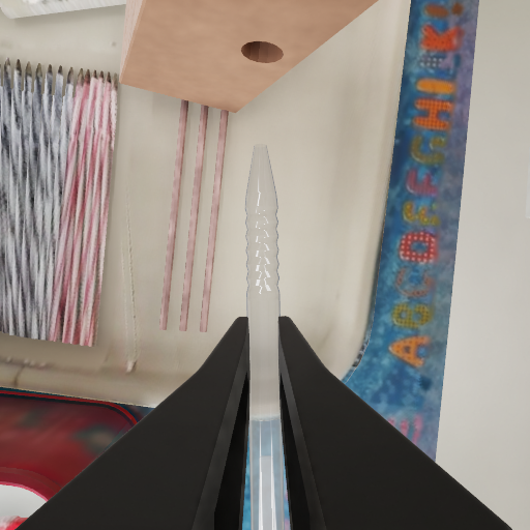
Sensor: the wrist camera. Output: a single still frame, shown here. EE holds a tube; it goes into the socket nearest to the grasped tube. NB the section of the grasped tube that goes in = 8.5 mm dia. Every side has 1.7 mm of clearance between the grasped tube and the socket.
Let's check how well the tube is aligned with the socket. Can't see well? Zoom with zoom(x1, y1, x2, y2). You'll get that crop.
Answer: zoom(140, 0, 400, 260)
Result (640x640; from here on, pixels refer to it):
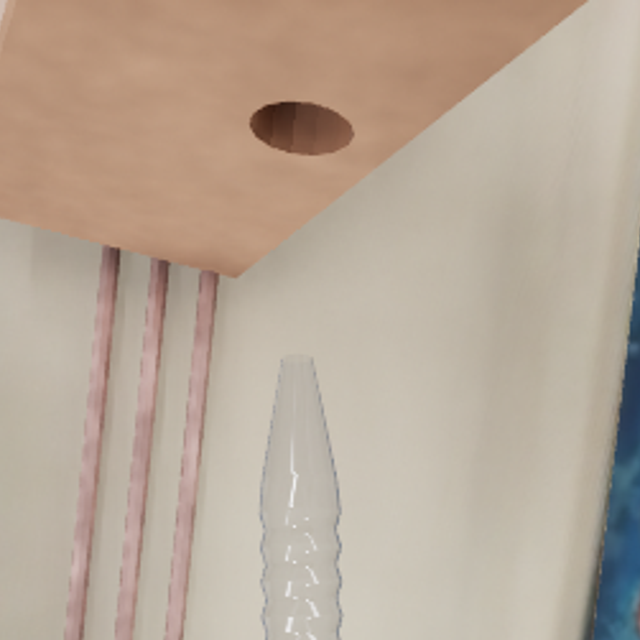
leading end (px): x=297, y=358
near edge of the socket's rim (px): x=303, y=101
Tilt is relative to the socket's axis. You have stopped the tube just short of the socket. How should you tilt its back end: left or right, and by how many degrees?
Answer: Left, 6.7°
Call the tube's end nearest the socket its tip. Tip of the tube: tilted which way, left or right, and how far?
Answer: 6.7° to the left
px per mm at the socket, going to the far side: 4.5
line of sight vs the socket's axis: 63.5 deg
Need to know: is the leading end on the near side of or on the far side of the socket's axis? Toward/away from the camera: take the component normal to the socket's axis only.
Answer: far side
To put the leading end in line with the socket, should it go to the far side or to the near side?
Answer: near side
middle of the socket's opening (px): x=301, y=129
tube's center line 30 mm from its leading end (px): x=302, y=616
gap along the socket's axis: 24.4 mm
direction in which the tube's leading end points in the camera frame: [-0.02, -1.00, 0.00]
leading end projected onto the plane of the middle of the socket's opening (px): x=317, y=148
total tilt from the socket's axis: 6.8 deg
